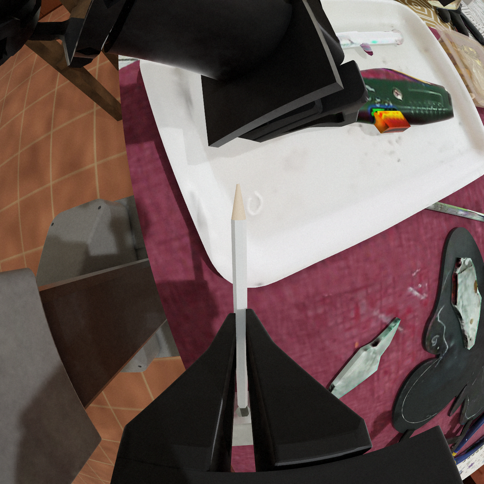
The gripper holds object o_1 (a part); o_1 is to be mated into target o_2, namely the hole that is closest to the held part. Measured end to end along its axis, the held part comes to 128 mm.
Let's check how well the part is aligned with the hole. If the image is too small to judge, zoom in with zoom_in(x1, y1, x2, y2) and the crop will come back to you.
zoom_in(190, 340, 290, 440)
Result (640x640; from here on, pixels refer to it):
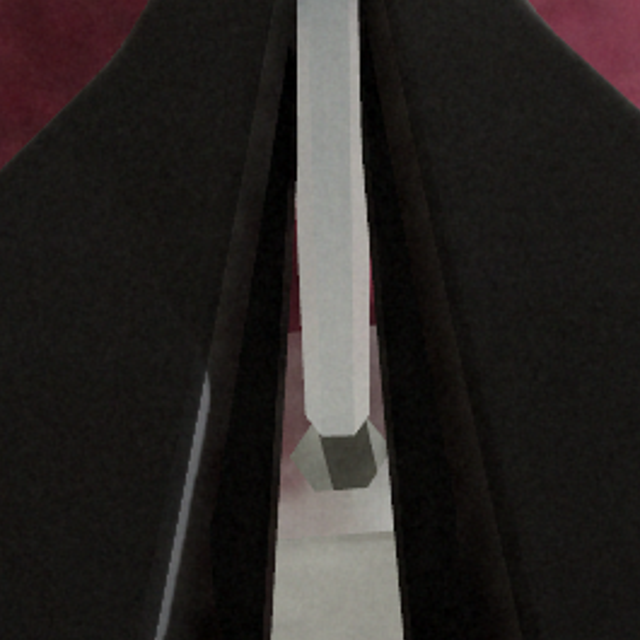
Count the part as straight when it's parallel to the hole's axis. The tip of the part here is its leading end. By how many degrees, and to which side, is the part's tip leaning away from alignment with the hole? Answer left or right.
7 degrees, left
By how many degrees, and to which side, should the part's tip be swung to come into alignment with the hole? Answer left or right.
7 degrees, right
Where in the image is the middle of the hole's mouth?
(340, 453)
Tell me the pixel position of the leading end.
(337, 414)
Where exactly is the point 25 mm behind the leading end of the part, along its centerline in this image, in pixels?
(333, 254)
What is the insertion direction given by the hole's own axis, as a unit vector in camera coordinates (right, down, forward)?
[0.13, 0.95, 0.27]
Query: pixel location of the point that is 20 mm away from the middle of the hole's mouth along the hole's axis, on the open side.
(312, 339)
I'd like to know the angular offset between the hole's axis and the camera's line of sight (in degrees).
35
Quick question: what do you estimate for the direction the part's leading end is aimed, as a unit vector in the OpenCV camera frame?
[0.02, 0.97, 0.26]
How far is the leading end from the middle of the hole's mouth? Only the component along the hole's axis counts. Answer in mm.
6.4 mm
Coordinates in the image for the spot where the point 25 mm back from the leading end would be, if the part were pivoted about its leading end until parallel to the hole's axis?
(300, 258)
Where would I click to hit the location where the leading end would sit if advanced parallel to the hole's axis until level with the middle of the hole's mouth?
(345, 448)
